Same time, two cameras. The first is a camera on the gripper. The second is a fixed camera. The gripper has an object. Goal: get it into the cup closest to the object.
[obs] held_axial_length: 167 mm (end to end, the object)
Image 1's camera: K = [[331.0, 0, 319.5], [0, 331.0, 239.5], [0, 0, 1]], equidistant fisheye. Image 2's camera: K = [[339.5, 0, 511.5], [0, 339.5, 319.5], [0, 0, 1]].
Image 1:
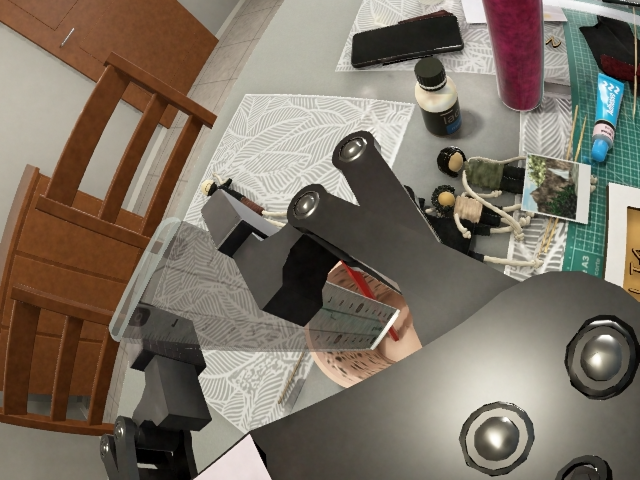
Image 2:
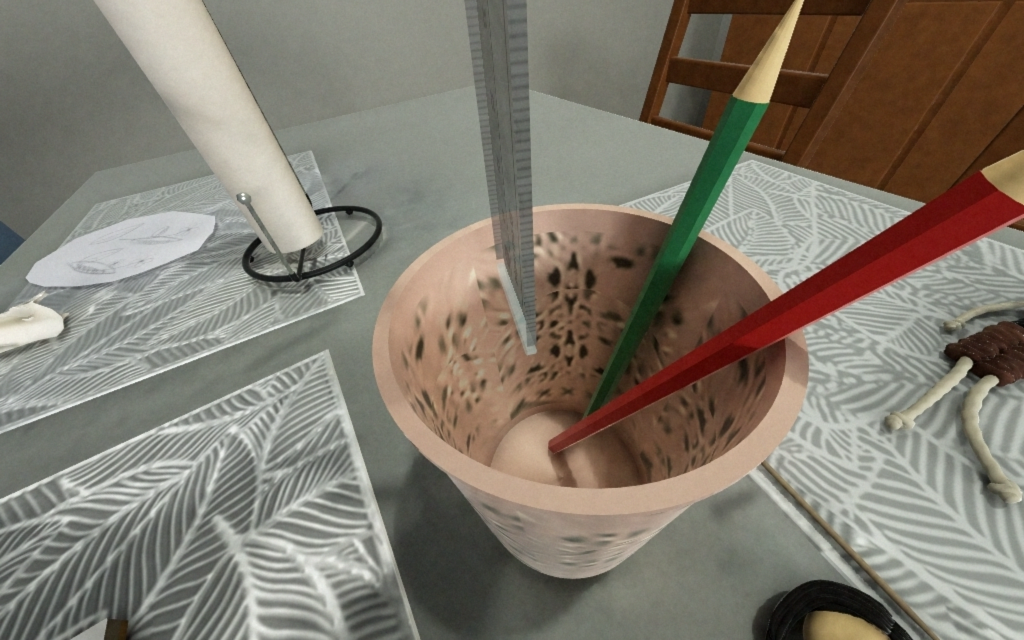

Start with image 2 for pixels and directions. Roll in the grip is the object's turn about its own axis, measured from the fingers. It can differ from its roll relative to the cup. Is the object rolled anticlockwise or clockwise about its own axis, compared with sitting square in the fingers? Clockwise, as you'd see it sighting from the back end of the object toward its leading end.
Anticlockwise
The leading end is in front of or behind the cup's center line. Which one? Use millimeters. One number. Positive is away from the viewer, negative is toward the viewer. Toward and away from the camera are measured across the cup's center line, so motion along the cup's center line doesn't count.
-5.8
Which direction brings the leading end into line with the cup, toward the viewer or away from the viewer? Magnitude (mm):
Away, 5.8 mm
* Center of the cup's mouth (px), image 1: (368, 320)
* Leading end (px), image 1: (386, 330)
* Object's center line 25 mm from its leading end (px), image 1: (373, 328)
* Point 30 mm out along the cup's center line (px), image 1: (351, 317)
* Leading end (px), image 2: (514, 310)
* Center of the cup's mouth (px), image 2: (570, 296)
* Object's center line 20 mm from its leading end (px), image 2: (507, 232)
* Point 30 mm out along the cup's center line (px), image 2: (575, 168)
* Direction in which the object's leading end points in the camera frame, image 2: [0.07, 0.70, 0.71]
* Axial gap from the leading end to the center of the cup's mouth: 1.7 mm
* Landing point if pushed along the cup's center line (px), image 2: (515, 316)
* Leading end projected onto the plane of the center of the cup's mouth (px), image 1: (387, 330)
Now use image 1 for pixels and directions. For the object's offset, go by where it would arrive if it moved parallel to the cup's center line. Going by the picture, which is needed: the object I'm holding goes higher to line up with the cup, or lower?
higher
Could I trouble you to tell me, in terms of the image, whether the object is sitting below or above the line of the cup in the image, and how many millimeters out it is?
Below, 4.7 mm
